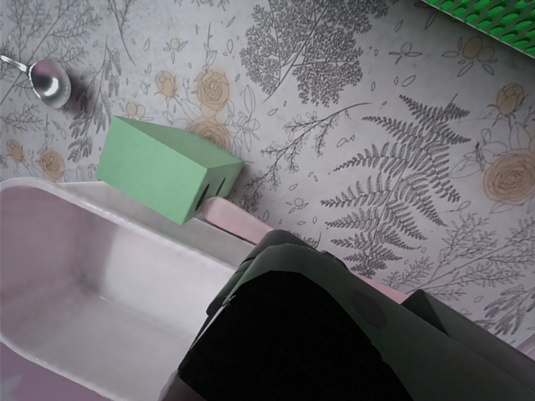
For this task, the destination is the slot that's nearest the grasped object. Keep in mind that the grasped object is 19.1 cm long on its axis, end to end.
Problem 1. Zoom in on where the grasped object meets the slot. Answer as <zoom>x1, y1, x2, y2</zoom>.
<zoom>160, 160, 260, 260</zoom>
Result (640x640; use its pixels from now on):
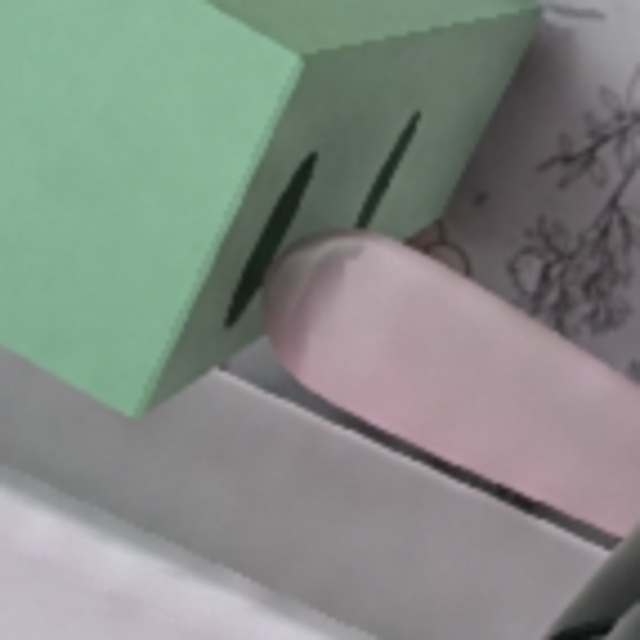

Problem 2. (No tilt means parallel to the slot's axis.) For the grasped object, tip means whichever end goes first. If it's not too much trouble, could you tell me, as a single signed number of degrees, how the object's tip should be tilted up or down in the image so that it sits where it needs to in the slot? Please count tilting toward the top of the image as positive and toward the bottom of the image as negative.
+2°

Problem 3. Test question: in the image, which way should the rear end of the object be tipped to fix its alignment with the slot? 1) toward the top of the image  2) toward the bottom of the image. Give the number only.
2

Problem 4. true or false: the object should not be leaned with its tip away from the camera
false
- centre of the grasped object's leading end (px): (267, 271)
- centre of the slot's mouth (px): (269, 242)
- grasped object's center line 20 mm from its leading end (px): (474, 379)
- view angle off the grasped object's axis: 78 degrees
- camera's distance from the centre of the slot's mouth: 11.6 cm
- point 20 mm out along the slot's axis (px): (472, 357)
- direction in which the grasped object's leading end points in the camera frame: [-0.88, -0.47, -0.07]
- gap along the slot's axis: 1.1 mm
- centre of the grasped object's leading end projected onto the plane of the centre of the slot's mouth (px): (255, 264)
